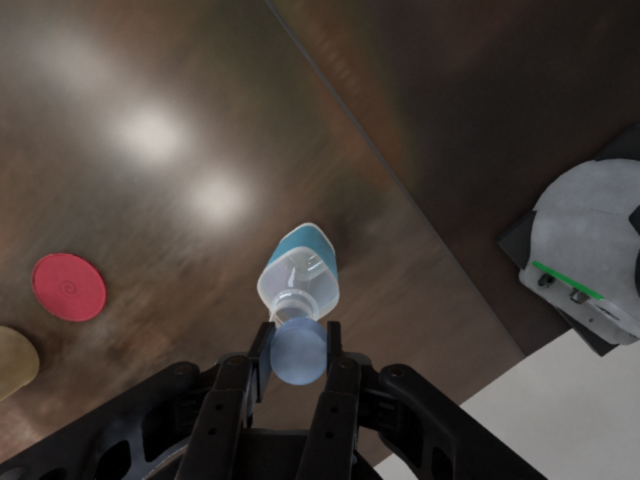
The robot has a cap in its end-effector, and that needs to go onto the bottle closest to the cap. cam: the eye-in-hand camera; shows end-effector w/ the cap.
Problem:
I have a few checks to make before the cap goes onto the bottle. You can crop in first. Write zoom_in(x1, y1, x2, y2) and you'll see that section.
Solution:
zoom_in(240, 290, 360, 410)
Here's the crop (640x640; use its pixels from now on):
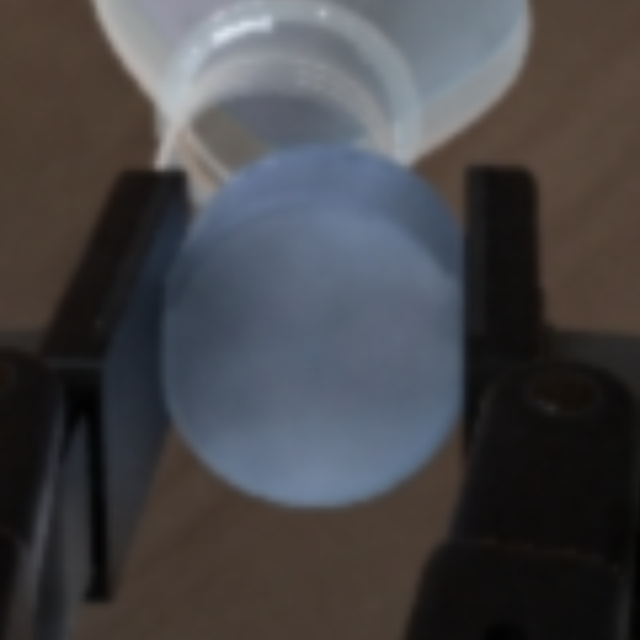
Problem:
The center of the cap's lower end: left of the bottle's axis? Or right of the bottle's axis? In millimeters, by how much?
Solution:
right, 7 mm
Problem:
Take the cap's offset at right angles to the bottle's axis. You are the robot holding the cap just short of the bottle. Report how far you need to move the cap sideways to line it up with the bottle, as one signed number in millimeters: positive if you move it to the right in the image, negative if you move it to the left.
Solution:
-7 mm
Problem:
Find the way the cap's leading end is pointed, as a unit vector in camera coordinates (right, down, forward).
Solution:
[0.02, -0.02, 1.00]
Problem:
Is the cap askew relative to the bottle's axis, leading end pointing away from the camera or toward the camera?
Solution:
away
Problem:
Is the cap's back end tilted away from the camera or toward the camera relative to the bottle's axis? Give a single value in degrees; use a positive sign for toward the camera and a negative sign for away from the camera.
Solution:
14
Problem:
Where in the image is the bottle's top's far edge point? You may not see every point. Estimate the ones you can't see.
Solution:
(256, 295)
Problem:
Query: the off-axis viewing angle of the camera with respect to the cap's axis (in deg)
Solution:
21°
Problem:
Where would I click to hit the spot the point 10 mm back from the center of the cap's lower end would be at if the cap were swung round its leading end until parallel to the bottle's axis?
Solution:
(318, 352)
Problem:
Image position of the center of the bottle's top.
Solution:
(273, 192)
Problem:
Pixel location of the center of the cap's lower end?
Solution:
(326, 290)
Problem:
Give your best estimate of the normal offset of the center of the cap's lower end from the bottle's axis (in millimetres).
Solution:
8 mm
